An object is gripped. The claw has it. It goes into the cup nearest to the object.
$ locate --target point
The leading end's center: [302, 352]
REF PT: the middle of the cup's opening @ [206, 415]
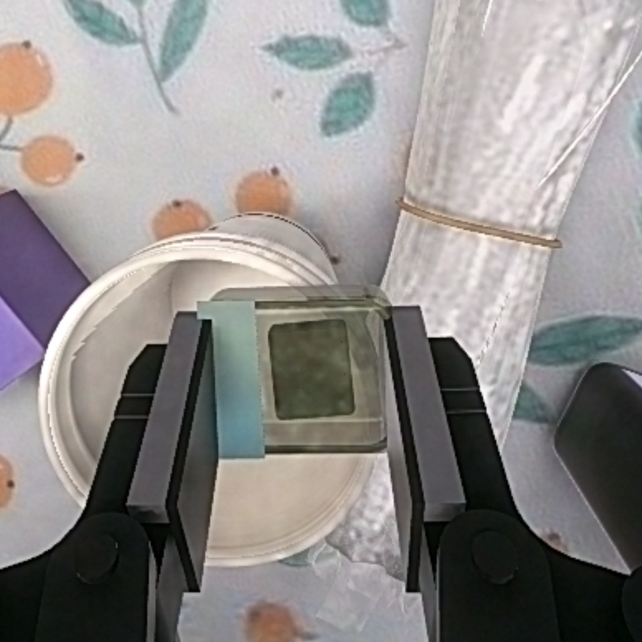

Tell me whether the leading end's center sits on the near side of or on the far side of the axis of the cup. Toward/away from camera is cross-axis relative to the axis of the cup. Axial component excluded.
Near side
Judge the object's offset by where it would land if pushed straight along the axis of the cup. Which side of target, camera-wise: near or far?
Near.
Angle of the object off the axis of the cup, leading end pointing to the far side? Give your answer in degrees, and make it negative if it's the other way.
5
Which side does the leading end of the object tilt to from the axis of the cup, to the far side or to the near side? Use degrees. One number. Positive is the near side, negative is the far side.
-5
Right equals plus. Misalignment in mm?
15.4 mm
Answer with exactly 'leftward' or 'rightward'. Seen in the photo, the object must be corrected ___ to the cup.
leftward
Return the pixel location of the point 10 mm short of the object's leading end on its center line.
[299, 370]
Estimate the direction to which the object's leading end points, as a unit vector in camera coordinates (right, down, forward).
[0.07, -0.03, 1.00]
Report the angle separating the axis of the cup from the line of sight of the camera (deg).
30
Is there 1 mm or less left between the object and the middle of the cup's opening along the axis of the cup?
No
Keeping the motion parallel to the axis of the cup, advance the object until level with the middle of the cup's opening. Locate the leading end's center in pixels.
[304, 329]
